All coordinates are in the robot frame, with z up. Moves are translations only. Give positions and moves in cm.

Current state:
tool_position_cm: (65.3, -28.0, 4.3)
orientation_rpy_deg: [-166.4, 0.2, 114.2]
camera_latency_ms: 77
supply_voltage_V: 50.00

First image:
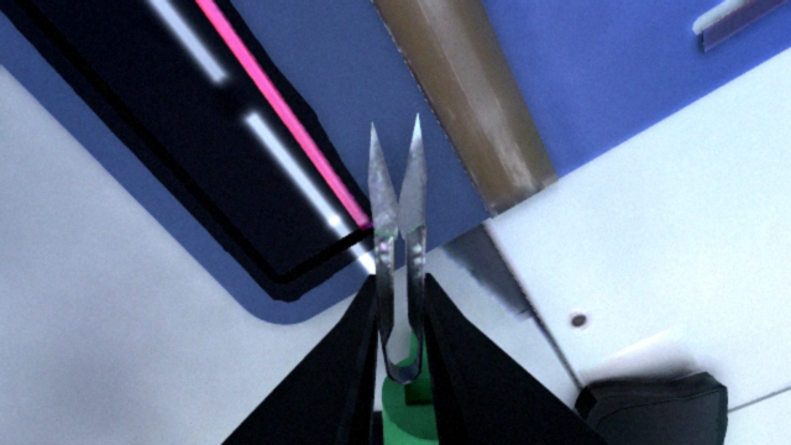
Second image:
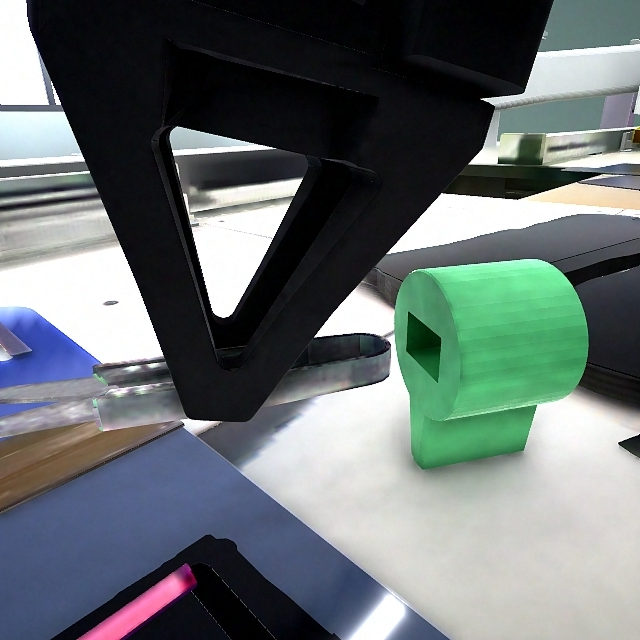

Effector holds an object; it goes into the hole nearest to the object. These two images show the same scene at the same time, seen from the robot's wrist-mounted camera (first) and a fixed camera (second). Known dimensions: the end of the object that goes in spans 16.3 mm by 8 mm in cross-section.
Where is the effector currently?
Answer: (65.3, -28.0, 4.3)

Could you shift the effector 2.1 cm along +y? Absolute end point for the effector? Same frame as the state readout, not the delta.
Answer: (65.3, -25.9, 4.3)

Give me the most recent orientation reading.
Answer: [-166.4, 0.2, 114.2]
